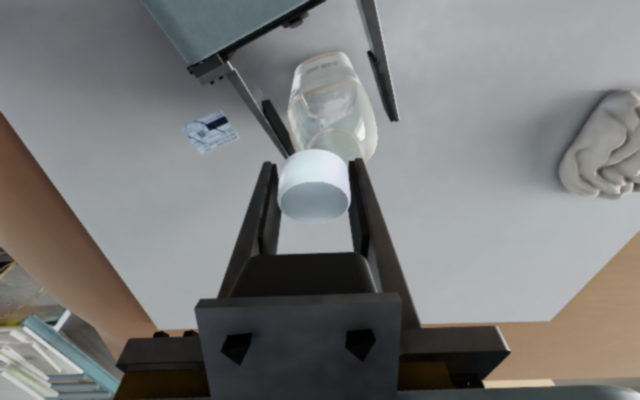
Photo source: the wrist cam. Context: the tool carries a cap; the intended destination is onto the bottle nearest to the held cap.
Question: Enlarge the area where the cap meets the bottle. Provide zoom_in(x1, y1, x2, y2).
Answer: zoom_in(210, 80, 390, 260)
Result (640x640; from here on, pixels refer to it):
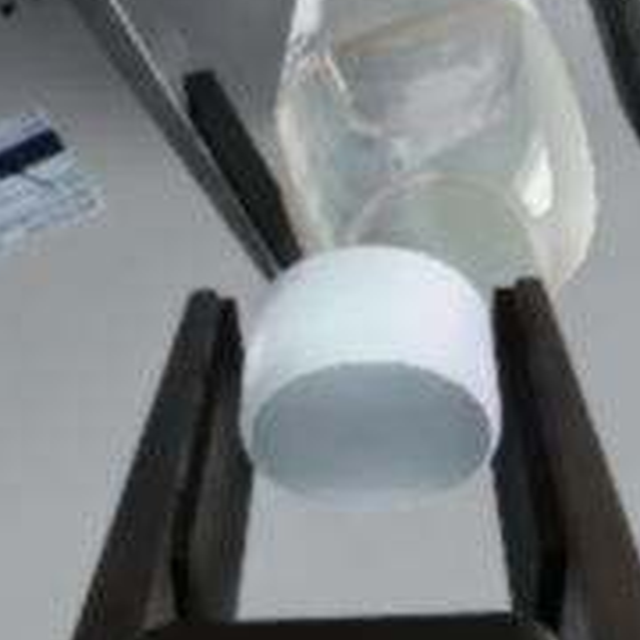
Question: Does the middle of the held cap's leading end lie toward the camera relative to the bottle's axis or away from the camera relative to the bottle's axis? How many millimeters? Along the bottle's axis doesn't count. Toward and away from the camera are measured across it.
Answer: 6 mm toward
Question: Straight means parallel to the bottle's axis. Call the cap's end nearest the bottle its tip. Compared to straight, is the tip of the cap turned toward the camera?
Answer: Yes
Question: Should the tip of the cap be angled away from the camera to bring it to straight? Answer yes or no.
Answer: yes
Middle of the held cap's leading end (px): [370, 338]
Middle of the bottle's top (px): [452, 332]
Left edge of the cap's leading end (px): [250, 346]
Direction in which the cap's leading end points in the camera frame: [-0.02, -0.78, 0.63]
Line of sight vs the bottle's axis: 33°
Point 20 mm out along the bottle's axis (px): [461, 404]
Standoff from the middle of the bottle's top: 9 mm
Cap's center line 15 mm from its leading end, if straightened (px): [370, 396]
